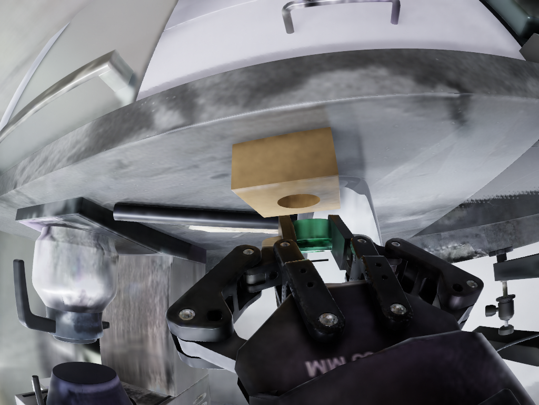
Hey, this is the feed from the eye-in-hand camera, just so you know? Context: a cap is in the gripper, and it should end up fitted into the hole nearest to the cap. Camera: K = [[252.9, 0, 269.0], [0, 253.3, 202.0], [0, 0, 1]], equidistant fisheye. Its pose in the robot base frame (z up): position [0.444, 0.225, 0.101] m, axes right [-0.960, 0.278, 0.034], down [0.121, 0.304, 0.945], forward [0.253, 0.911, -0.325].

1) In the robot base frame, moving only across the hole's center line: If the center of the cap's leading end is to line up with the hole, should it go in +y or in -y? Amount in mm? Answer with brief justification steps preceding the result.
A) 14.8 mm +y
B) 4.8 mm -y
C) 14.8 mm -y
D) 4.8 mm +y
Move right ≈ -6.1 mm, along [-0.99, 0.13, 0.00]
Move away from the camera ≈ 15.7 mm, along [0.13, 0.99, 0.00]
y: -6.1 × 0.13 + 15.7 × 0.99 = 14.8 mm
So: A

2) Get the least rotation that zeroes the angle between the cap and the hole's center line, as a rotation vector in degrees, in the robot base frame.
[4, -1, 0]

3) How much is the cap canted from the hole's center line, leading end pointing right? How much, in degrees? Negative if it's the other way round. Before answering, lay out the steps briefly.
Leading end at (308, 222)
10 mm back along its center line: (309, 237)
If it were straight, that would be at (310, 236)
The difference has a component of 0.2 px left
At about 1.49 px/mm, that's 0.2 / 1.49 = 0.1 mm
Its back end leans asin(0.1 / 10) = 1° that way, so its leading end points right
So: 1

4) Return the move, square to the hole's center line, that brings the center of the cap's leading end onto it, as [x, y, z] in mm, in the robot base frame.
[8.1, 14.8, 0.0]

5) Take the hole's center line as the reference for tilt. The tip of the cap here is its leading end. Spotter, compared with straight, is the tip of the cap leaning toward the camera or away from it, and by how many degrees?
Toward the camera, 4°

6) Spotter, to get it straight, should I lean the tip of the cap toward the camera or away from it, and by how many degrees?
Away from the camera, 4°

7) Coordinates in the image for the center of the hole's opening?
(298, 201)

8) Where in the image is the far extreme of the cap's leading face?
(308, 225)

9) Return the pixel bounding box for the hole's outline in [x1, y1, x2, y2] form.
[277, 193, 320, 208]

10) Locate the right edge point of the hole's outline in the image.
(320, 199)

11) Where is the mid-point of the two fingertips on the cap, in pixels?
(308, 228)

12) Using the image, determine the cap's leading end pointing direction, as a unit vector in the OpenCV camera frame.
[-0.03, -0.97, 0.25]

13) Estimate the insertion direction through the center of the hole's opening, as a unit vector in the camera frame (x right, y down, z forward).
[-0.03, -0.95, 0.33]

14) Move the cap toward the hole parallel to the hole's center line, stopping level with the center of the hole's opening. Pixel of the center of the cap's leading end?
(306, 193)
